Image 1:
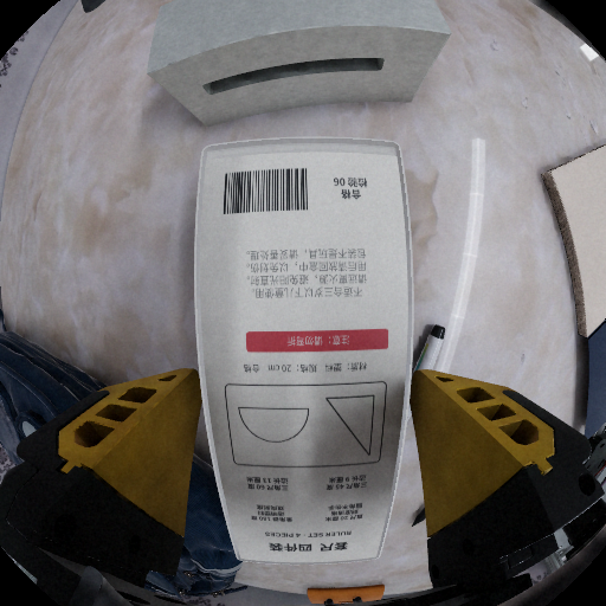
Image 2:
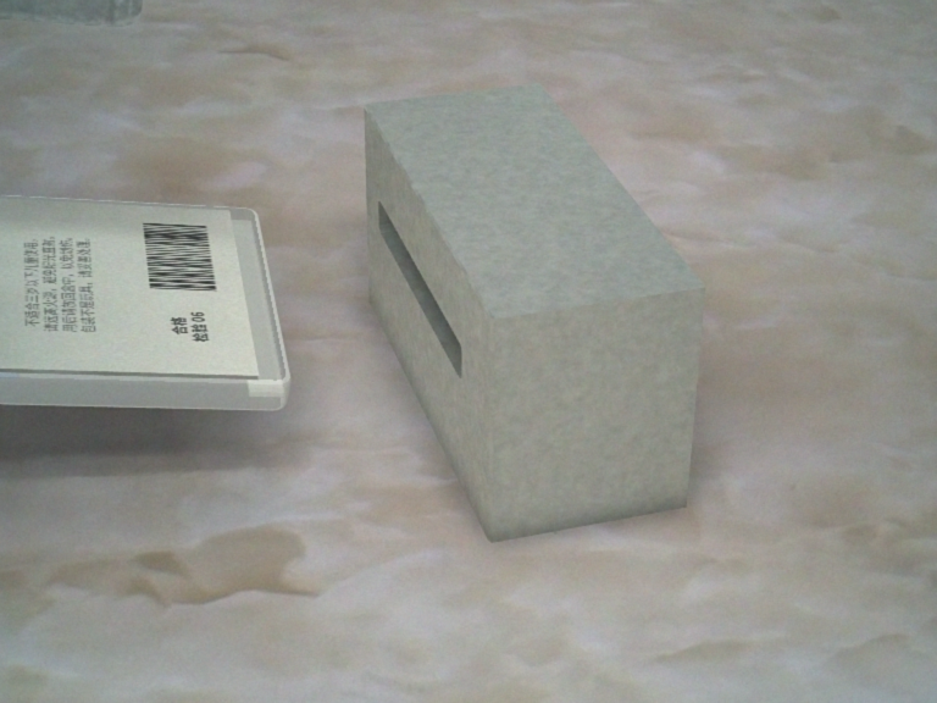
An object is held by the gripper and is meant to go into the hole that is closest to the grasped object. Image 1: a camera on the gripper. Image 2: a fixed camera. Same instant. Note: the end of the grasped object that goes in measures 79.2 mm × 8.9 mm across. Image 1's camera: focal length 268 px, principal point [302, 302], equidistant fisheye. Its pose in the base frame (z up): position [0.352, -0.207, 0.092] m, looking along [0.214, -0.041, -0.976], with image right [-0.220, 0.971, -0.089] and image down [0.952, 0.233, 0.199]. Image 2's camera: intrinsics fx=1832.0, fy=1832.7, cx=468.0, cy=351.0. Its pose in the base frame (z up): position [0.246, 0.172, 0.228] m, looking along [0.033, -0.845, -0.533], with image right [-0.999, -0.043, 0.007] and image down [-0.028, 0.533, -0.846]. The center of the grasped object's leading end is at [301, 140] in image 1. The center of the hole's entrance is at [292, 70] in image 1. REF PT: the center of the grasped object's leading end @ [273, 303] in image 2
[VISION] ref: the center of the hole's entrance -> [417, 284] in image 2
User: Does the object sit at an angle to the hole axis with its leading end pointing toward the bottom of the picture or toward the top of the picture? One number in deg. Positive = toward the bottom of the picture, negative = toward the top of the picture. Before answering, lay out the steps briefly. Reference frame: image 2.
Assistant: Leading end at [273, 303]
50 mm back along its center line: [72, 295]
If it were straight, that would be at [74, 332]
The difference has a component of 36.8 px toward the top of the picture
At about 4.06 px/mm, that's 36.8 / 4.06 = 9.1 mm
Its back end leans asin(9.1 / 50) = 10° that way, so its leading end points toward the bottom of the picture
Answer: 10
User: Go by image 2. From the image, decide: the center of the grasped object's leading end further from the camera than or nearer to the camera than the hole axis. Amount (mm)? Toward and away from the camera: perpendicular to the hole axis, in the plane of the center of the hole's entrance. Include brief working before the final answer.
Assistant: Image 2: leading end at [273, 303], hole at [417, 284]
Image 1: leading end at [301, 140], hole at [292, 70]
Let g be the gap along the axis, d the offset away from image 2's camera, and s the offset downward in image 2
s ≈ -0.4 mm
In image 2 it looks 36.8 mm out along the axis: 0.97 g + 0.23 d = 36.8
In image 1 it looks -0.2 mm across the axis (right is positive): -0.83 d + 0.55 s = -0.2
Solving: g = 37.9 mm, d = 0.0 mm
Answer: 0.0 mm
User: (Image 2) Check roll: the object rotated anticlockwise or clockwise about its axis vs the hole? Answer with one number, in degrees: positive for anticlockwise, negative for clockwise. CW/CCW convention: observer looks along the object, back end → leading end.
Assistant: -5
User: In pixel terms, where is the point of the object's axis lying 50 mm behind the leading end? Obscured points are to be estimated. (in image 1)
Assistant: [303, 263]
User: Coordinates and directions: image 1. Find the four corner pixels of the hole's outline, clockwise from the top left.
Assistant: [201, 85], [385, 58], [381, 70], [209, 95]
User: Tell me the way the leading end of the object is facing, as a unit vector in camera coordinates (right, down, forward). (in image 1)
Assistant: [-0.01, -1.00, -0.04]
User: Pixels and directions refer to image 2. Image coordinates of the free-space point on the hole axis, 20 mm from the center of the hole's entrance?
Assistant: [342, 295]
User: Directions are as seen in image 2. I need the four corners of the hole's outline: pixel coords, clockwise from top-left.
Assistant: [378, 198], [461, 347], [461, 382], [379, 230]
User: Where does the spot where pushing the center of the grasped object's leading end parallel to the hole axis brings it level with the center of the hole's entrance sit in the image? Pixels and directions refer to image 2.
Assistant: [417, 283]
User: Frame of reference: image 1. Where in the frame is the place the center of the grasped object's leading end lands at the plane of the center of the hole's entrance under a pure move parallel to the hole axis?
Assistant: [291, 69]
